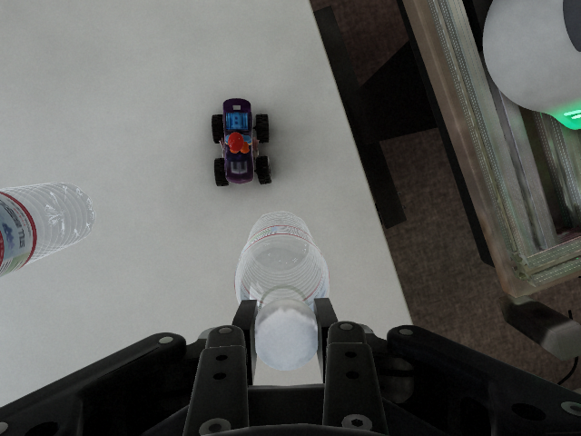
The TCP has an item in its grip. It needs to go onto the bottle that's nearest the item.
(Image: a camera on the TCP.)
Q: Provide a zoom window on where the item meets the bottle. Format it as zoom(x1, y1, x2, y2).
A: zoom(220, 260, 350, 390)
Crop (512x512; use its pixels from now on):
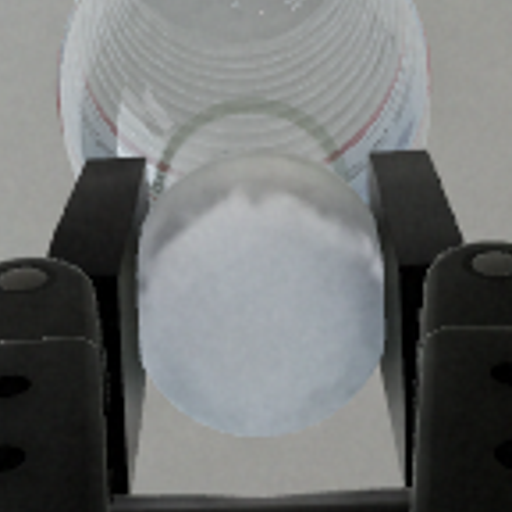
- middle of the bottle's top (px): (252, 227)
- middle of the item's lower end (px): (259, 272)
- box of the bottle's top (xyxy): [166, 145, 338, 308]
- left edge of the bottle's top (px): (166, 234)
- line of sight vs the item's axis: 22 degrees
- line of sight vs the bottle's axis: 24 degrees
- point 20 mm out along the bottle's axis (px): (257, 300)
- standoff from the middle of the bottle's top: 26.5 mm
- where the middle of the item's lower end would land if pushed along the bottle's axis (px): (253, 178)
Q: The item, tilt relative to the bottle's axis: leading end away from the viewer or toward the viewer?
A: away
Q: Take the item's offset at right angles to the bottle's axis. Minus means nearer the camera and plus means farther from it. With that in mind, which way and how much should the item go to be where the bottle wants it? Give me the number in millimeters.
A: +6.7 mm
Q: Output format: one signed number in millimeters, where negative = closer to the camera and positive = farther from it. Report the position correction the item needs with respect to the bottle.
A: 6.7
